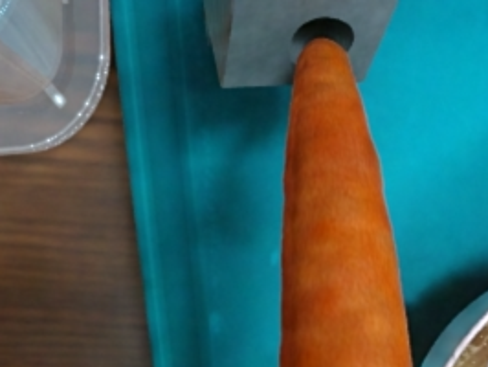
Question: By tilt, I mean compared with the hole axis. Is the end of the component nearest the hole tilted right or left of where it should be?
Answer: right

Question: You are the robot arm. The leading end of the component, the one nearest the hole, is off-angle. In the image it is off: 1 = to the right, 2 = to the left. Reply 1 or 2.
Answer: 1

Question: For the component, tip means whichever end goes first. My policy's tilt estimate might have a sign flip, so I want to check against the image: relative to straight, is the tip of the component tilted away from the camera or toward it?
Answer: The tip is tilted away from the camera.

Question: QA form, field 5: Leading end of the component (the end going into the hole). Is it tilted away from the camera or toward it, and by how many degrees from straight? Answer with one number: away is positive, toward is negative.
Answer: 2°

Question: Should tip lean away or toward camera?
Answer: toward

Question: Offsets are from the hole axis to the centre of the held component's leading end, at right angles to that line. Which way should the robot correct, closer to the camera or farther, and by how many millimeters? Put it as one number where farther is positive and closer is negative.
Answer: +2 mm

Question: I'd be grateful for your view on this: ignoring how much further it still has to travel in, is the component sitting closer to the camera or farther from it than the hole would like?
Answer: closer
